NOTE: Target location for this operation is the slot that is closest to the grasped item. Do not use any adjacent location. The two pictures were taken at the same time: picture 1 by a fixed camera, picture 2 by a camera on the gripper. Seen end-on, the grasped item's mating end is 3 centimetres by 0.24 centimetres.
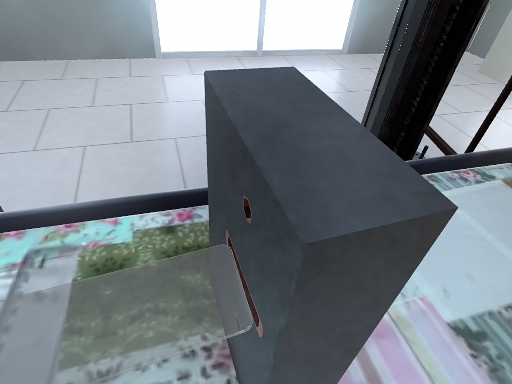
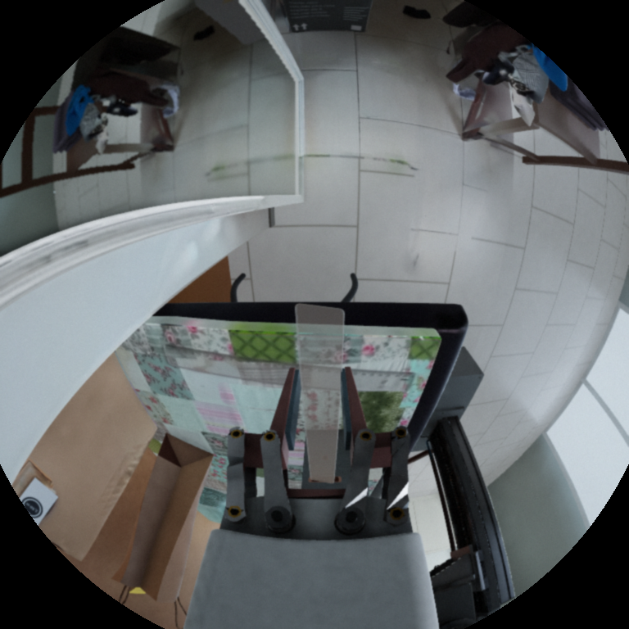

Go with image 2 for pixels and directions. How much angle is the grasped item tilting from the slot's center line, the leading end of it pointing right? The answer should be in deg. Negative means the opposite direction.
-1

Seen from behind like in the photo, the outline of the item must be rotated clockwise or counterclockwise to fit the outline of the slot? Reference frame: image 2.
counterclockwise

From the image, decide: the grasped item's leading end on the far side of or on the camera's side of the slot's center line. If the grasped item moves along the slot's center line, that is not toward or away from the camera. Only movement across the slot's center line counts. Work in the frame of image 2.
Camera's side

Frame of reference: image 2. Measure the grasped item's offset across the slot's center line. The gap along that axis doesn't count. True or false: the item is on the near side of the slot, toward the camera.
True

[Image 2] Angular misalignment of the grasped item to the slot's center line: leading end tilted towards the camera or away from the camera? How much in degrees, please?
5° towards

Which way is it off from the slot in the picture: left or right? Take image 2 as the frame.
Left

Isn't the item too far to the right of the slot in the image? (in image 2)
No

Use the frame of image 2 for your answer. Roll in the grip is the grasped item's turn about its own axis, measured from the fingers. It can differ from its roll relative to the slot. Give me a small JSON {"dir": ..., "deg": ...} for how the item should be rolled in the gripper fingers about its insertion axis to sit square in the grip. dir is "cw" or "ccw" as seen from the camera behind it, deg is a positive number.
{"dir": "ccw", "deg": 13}
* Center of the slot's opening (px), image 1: (241, 278)
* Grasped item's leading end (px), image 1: (241, 282)
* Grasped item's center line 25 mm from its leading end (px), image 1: (163, 305)
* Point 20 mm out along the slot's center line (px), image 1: (182, 293)
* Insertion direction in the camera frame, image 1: [0.94, -0.16, 0.30]
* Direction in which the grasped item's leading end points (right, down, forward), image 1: [0.95, -0.21, 0.23]
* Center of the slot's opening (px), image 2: (324, 479)
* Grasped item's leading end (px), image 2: (322, 481)
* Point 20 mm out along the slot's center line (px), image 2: (324, 473)
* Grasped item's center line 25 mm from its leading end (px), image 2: (322, 472)
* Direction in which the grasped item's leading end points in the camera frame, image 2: [0.03, 0.92, 0.40]
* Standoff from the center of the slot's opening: 1.3 mm
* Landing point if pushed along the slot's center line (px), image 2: (322, 481)
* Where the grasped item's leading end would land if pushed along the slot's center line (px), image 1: (245, 281)
